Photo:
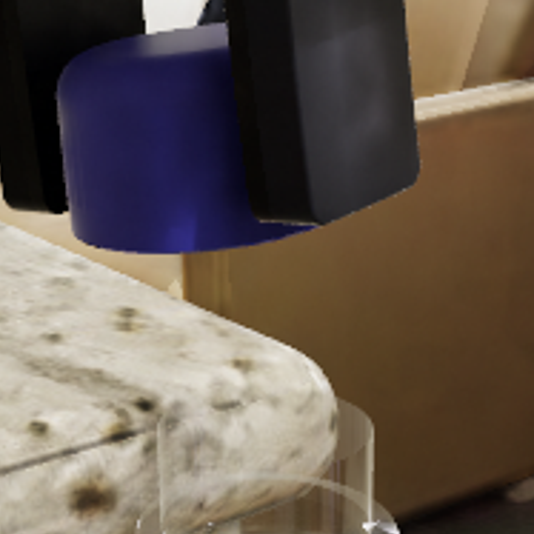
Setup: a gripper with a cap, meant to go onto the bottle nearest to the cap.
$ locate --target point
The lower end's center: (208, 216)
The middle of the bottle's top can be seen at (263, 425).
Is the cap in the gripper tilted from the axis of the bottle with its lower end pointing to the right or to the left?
Right

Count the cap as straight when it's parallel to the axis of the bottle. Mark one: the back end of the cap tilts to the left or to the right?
left

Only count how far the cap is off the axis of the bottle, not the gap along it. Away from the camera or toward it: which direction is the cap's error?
Toward the camera.

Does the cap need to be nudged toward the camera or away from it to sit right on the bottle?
Away from it
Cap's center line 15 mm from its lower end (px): (195, 84)
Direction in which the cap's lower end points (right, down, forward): [0.14, 0.95, 0.29]
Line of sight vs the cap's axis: 76°
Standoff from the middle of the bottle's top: 26.9 mm
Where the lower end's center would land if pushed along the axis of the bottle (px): (216, 433)
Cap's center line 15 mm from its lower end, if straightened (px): (204, 84)
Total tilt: 4°
